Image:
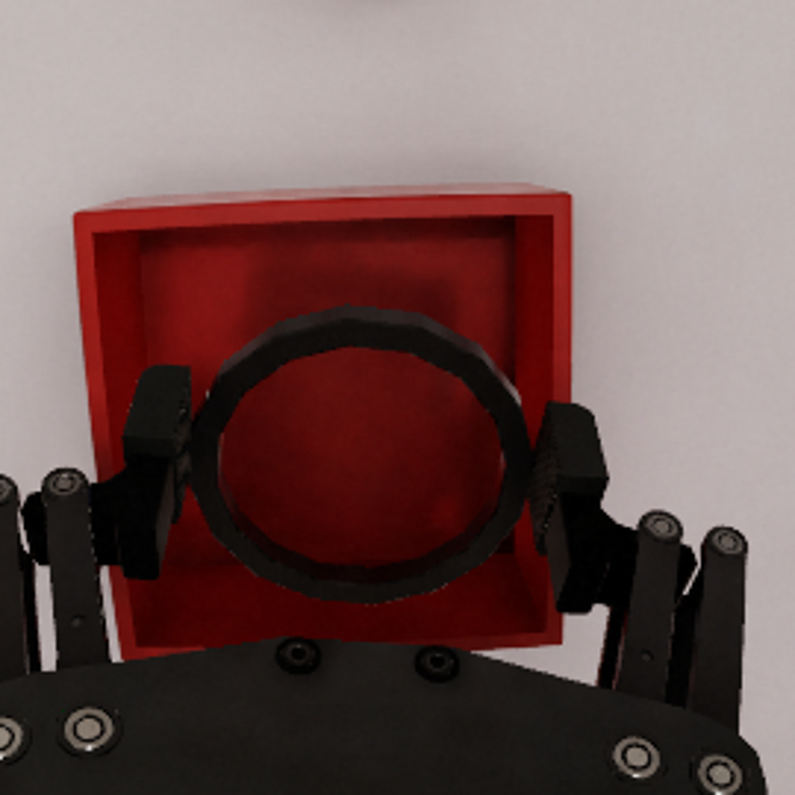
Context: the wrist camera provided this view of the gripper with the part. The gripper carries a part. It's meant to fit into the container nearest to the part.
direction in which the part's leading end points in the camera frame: [-0.01, -0.50, 0.87]
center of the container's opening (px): (330, 445)
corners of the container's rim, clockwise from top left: (90, 230), (554, 213), (547, 633), (134, 648)
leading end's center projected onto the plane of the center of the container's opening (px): (359, 425)
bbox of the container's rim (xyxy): [90, 213, 554, 648]

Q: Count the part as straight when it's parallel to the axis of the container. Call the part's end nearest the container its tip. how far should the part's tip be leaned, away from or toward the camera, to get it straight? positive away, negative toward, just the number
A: +16°

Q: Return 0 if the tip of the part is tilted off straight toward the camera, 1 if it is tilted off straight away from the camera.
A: 0
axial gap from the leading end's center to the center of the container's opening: 19.7 mm
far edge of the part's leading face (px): (360, 586)

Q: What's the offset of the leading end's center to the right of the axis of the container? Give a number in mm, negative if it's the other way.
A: 5.4

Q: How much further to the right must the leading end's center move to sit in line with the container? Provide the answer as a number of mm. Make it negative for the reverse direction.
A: -5.4
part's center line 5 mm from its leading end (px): (360, 475)

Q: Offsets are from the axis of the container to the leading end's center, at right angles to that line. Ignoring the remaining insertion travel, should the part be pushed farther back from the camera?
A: Yes.

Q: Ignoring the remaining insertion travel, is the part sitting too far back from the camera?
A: No.
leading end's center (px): (360, 457)
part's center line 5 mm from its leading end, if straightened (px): (361, 467)
